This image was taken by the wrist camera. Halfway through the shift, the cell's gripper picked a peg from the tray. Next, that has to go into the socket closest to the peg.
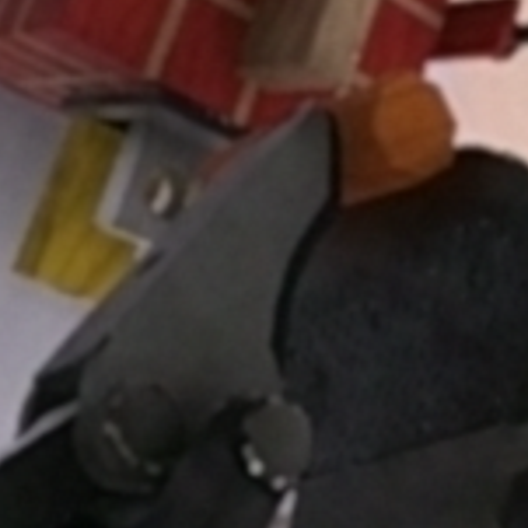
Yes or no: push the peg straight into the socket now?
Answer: No. Tilt the peg's back end 12.5° down in the image and 5.0° away from the camera, pivoting on its leading end. Shift the peg 1.0 mm up in the image and 1.4 mm away from the camera. Then slide it straight in.
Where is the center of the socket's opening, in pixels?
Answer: (167, 194)
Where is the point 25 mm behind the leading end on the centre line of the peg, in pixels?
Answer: (272, 175)
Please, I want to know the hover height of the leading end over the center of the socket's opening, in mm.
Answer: 11.2
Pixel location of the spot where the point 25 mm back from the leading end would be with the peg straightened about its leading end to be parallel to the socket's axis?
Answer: (282, 214)
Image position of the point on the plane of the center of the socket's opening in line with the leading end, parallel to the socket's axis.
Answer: (159, 199)
